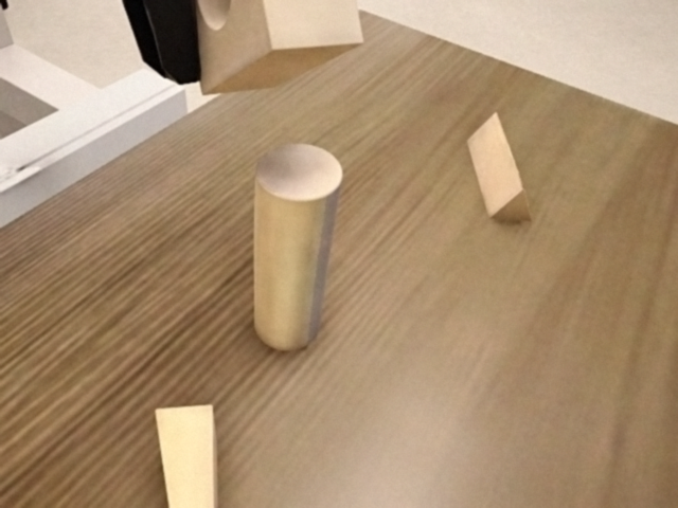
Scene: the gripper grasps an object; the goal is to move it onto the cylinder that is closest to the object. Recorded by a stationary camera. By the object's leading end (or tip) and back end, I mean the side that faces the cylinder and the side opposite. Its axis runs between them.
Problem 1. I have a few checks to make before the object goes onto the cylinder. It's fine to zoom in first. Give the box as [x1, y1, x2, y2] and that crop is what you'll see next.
[130, 0, 450, 320]
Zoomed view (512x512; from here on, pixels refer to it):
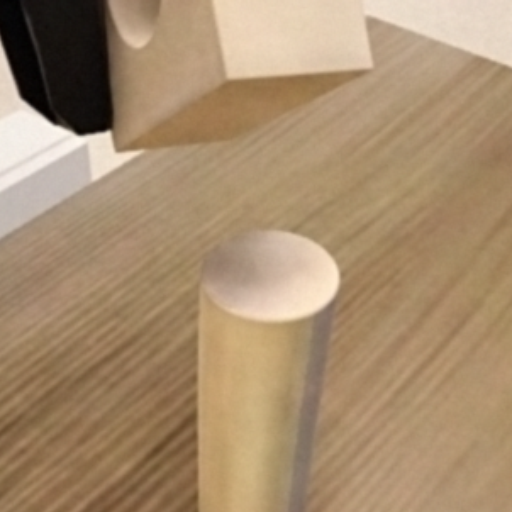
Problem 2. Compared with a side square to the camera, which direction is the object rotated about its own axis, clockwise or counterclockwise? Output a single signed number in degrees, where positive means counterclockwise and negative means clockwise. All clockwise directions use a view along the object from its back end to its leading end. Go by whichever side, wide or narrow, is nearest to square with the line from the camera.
26.4
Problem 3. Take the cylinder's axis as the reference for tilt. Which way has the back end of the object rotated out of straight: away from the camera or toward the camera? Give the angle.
Away from the camera, 38.3°
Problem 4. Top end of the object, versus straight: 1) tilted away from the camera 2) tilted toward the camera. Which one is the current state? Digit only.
1
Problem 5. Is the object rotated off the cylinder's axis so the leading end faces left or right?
right
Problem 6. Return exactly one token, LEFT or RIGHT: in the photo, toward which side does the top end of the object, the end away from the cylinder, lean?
LEFT
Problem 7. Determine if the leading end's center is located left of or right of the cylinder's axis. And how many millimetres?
10 mm left
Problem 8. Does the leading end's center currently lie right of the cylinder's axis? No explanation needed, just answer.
no
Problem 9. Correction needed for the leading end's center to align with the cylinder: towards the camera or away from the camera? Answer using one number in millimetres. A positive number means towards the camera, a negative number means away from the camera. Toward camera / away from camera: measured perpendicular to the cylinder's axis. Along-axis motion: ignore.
15
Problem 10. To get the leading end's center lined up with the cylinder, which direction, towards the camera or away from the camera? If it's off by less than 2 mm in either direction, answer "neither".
towards
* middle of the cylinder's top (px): (271, 271)
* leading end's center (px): (230, 116)
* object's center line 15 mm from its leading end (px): (214, 37)
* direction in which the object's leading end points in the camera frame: [0.18, 0.97, 0.17]
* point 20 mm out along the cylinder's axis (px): (276, 189)
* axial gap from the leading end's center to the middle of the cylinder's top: 26 mm
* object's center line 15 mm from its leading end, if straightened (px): (231, 42)
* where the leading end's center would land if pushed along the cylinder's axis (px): (227, 225)
